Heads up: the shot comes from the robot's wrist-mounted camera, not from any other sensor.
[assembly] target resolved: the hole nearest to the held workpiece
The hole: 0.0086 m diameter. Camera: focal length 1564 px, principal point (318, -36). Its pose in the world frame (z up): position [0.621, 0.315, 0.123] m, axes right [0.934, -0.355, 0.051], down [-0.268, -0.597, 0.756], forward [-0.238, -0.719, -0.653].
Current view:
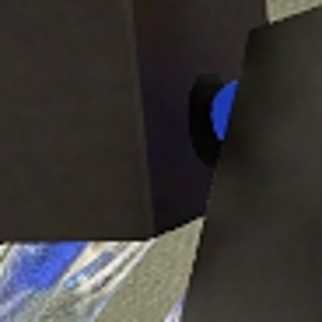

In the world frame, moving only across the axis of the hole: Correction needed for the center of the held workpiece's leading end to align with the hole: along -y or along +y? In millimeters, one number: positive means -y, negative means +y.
3
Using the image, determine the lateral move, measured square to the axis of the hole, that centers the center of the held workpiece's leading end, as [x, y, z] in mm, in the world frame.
[0.5, -3.4, -2.1]
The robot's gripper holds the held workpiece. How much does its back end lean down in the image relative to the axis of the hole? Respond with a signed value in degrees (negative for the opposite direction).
-3.4
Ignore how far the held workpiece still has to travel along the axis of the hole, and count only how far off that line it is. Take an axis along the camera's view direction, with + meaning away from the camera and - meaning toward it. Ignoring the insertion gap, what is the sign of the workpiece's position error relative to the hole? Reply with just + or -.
-
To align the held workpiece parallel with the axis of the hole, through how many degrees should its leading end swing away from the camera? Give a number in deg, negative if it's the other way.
-16.0
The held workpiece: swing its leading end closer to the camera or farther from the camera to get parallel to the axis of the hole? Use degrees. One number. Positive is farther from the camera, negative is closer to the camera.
-16.0
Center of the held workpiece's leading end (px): (226, 117)
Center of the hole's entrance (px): (210, 118)
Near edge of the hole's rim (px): (187, 119)
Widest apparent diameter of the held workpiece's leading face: 68 px
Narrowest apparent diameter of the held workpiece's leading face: 45 px
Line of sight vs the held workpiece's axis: 47.9°
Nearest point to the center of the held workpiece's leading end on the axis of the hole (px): (246, 116)
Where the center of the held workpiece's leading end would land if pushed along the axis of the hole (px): (189, 119)
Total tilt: 16.4°
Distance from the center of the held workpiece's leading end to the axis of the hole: 4 mm
